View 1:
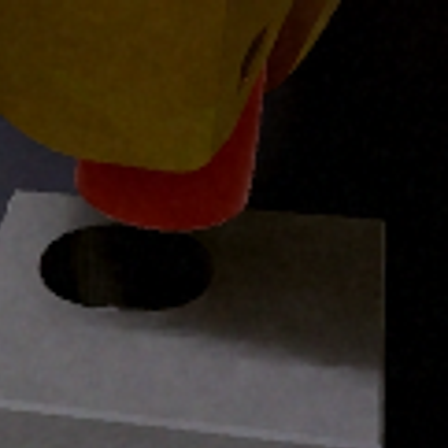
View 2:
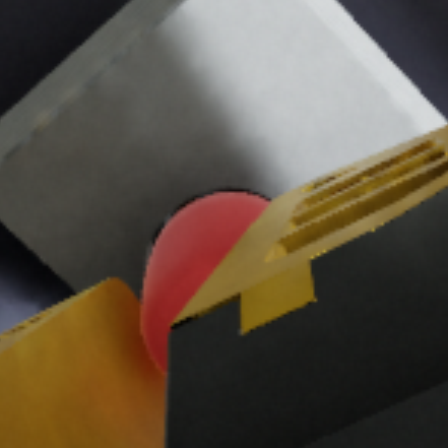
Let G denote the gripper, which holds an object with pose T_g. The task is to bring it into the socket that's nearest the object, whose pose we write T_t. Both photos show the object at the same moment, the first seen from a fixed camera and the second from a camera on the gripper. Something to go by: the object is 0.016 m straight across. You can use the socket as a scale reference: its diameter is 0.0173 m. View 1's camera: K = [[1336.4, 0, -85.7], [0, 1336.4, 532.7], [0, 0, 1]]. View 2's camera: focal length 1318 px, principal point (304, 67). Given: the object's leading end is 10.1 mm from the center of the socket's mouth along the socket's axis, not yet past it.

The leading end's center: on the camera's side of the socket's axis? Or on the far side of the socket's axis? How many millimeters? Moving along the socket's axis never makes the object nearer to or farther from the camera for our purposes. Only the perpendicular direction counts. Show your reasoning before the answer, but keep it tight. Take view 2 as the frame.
View 2: leading end at (233, 268), socket at (229, 265)
View 1: leading end at (160, 190), socket at (126, 265)
Let g be the gap along the axis, d the offset away from view 2's camera, and s the offset to the right in view 2
s ≈ 0.4 mm
In view 2 it looks 0.3 mm out along the axis: 0.43 g + 0.9 d = 0.3
In view 1 it looks 7.0 mm out along the axis: 0.87 g + 0.37 d - 0.33 s = 7.0
Solving: g = 10.1 mm, d = -4.5 mm
Answer: camera's side, 4.5 mm
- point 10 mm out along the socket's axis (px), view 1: (131, 172)
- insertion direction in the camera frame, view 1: [0.05, 0.75, 0.66]
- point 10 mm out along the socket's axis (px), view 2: (229, 308)
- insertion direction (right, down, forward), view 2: [-0.06, -0.29, 0.96]
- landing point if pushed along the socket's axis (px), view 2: (232, 227)
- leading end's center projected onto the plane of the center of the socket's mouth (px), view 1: (152, 285)
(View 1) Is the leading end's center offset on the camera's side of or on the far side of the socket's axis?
camera's side
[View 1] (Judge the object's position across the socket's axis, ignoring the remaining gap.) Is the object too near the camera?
Yes
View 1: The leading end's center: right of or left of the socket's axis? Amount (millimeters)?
right, 2.7 mm
